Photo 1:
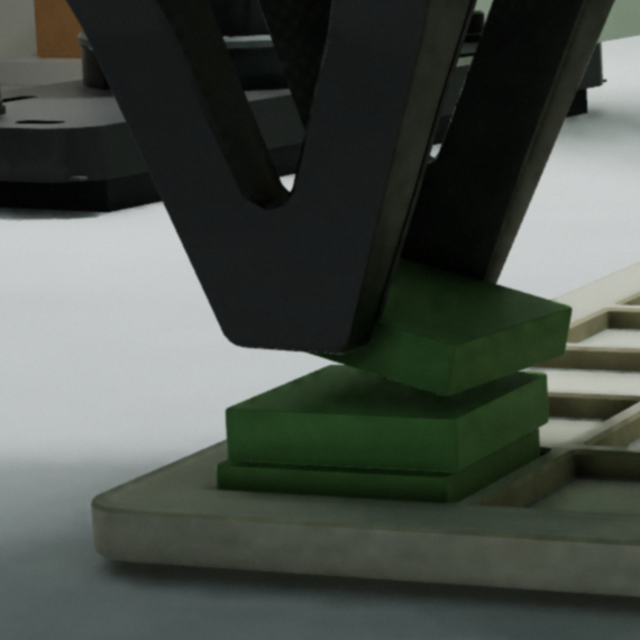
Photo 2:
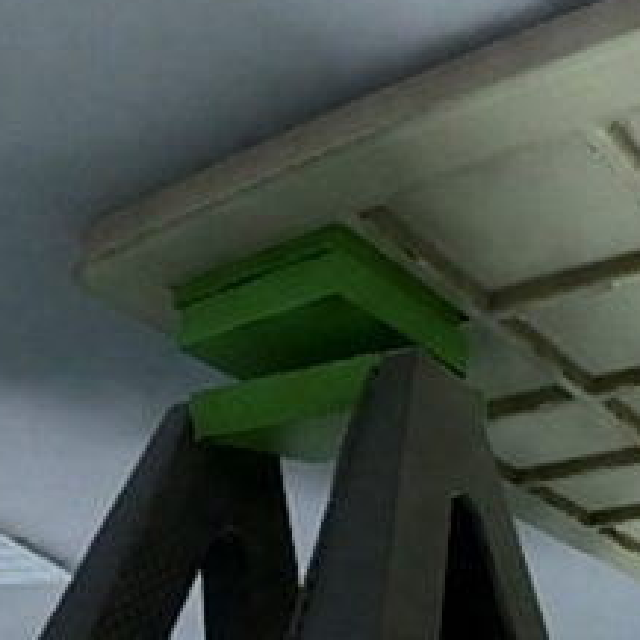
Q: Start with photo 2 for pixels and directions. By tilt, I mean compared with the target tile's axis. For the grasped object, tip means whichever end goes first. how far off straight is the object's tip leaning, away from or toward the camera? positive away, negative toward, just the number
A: -10.1°
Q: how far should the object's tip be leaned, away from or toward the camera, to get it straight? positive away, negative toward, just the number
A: +10.1°
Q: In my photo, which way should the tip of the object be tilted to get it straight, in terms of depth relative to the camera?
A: Away from the camera
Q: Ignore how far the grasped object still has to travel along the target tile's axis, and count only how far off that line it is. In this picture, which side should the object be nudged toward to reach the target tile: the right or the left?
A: It should be nudged toward the left.
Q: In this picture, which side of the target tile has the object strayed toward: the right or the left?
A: It has strayed toward the right.
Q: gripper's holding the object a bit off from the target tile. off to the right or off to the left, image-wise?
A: to the right
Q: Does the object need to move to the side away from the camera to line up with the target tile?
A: Yes
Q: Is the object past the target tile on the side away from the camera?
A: No
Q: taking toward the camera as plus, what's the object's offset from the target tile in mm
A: +1.6 mm
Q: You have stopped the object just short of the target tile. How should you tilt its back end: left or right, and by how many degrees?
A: Left, 7.4°
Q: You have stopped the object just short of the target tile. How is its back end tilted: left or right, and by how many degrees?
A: Right, 7.4°
